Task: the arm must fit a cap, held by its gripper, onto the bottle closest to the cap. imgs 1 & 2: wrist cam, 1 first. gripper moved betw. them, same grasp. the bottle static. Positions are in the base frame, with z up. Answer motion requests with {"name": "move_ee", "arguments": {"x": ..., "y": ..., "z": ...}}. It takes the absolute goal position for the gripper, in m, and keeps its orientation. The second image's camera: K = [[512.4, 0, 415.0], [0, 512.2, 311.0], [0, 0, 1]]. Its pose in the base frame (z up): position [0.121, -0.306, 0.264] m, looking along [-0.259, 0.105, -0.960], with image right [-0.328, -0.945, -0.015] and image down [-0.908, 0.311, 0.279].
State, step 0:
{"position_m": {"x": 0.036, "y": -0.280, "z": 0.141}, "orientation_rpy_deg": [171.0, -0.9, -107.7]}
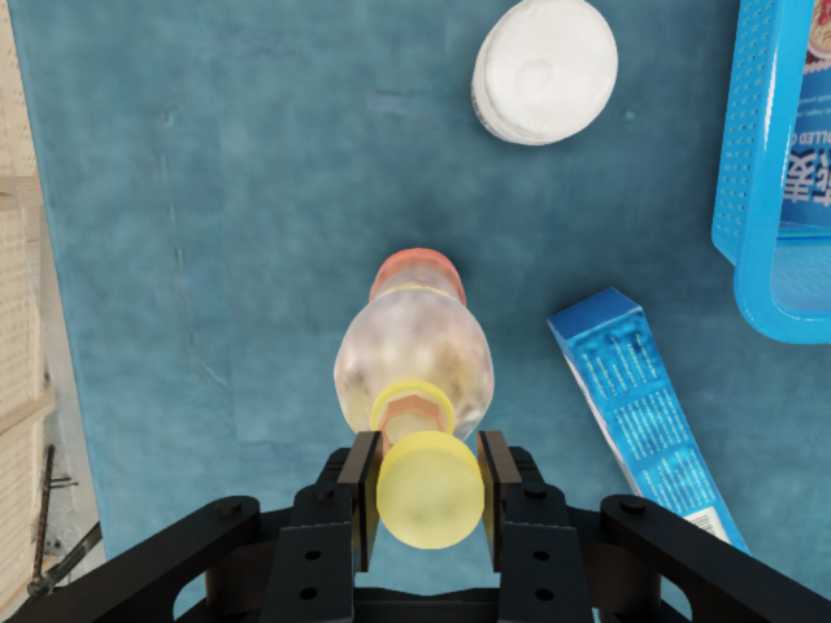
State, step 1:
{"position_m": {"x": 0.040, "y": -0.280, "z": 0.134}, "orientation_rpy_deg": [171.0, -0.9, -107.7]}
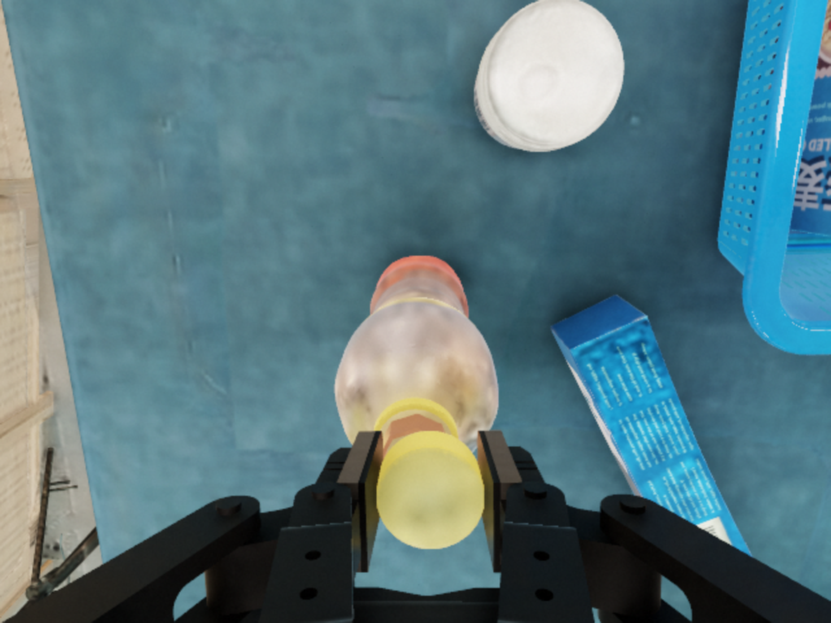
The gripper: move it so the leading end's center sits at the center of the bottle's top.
{"name": "move_ee", "arguments": {"x": 0.037, "y": -0.274, "z": 0.119}}
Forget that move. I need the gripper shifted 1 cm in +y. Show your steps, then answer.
Now at {"x": 0.040, "y": -0.280, "z": 0.134}
Move by {"x": 0.000, "y": 0.010, "z": 0.000}
x: 0.040 + 0.000 = 0.040
y: -0.280 + 0.010 = -0.270
z: 0.134 + 0.000 = 0.134
Answer: {"name": "move_ee", "arguments": {"x": 0.040, "y": -0.270, "z": 0.134}}
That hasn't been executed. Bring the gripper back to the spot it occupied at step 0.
{"name": "move_ee", "arguments": {"x": 0.036, "y": -0.280, "z": 0.141}}
